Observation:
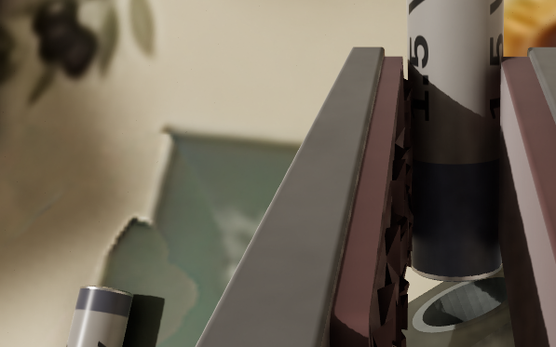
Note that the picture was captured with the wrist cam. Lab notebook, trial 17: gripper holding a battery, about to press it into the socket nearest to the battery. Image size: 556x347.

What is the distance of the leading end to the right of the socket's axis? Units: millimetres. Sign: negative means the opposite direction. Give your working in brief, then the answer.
Leading end at (456, 278), socket at (468, 301)
Gap along the axis ≈ 3.2 mm
Pushed straight in, it lands at (466, 302)
Its miss has a component of 2.3 px left
Scale that way ≈ 8.78 px/mm
Offset = 2.3 / 8.78 = 0.3 mm
Answer: -0.3
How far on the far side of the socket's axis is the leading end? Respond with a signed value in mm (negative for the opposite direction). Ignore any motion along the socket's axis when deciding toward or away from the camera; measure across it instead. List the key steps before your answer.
Leading end at (456, 278), socket at (468, 301)
Gap along the axis ≈ 3.2 mm
Pushed straight in, it lands at (466, 302)
Its miss has a component of 1.0 px to the near side
Scale that way ≈ 3.08 px/mm
Offset = 1.0 / 3.08 = 0.3 mm
Answer: -0.3
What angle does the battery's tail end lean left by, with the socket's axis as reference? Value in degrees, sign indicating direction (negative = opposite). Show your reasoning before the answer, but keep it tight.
Leading end at (456, 278)
20 mm back along its center line: (455, 101)
If it were straight, that would be at (389, 114)
The difference has a component of 65.8 px right
At about 9.3 px/mm, that's 65.8 / 9.3 = 7.1 mm
Its tail end leans asin(7.1 / 20) = 21° that way, so its leading end points left
Answer: -21
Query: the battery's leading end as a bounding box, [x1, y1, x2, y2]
[411, 263, 501, 293]
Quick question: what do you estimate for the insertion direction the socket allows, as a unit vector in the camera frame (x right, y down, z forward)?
[0.36, 0.90, 0.24]
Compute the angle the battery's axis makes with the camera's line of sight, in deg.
71
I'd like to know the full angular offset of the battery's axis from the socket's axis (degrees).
21
